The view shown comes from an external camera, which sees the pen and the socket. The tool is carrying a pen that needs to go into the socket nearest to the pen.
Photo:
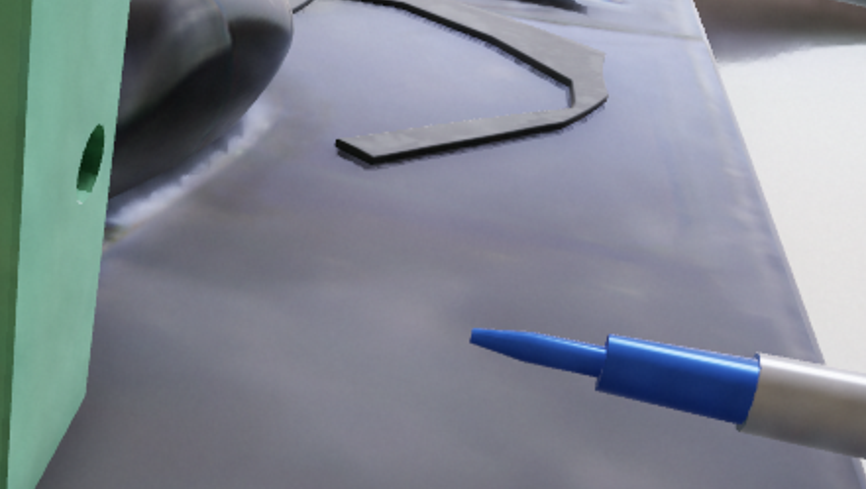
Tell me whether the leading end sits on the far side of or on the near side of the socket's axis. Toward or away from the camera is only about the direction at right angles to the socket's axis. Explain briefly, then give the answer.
Leading end at (471, 335), socket at (90, 164)
Gap along the axis ≈ 33.6 mm
Pushed straight in, it lands at (68, 227)
Its miss has a component of 5.8 px to the near side
Scale that way ≈ 2.84 px/mm
Offset = 5.8 / 2.84 = 2.0 mm
So: near side
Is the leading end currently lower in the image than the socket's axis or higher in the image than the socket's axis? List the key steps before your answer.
Leading end at (471, 335), socket at (90, 164)
Gap along the axis ≈ 33.6 mm
Pushed straight in, it lands at (68, 227)
Its miss has a component of 66.9 px toward the bottom of the picture
Scale that way ≈ 11.36 px/mm
Offset = 66.9 / 11.36 = 5.9 mm
So: lower
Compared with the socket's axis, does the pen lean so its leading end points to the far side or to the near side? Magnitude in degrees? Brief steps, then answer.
If it were straight, the pen would be seen about 97° from end-on
It's seen about 88° from end-on
Its tail end leans 97 - 88 = 9° to the near side, so its leading end points to the far side
So: 9° to the far side
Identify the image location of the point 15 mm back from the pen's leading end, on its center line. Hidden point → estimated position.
(697, 381)
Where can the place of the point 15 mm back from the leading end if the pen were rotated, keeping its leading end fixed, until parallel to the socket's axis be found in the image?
(686, 393)
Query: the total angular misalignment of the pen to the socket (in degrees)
9
